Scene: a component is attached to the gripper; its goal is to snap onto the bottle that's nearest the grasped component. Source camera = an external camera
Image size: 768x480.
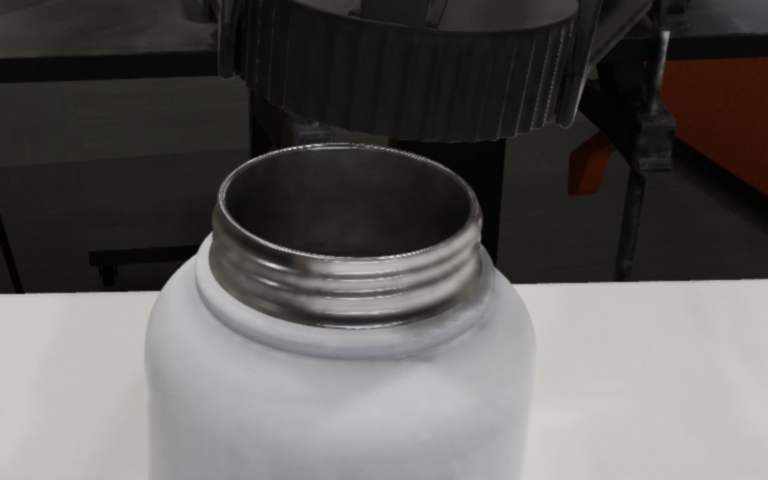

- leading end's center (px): (399, 82)
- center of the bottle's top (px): (348, 195)
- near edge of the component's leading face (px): (400, 140)
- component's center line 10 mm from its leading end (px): (405, 37)
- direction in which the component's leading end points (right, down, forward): [-0.12, 0.90, 0.42]
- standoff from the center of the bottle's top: 26.7 mm
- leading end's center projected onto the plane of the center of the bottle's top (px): (392, 196)
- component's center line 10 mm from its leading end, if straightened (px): (402, 37)
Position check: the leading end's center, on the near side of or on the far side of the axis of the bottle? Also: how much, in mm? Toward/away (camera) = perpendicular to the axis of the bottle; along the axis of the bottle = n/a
0.8 mm to the far side
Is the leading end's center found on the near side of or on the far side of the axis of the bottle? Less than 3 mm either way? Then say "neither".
neither
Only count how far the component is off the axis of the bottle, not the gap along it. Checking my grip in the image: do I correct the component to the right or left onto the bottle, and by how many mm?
Left, 9.7 mm
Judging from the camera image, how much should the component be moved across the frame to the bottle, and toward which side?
9.7 mm toward the left
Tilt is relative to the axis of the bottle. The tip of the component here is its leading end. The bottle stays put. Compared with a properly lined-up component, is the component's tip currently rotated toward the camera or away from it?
The tip is rotated 3° toward the camera.
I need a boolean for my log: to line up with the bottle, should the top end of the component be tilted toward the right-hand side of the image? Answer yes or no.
no
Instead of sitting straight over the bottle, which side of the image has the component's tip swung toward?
Left
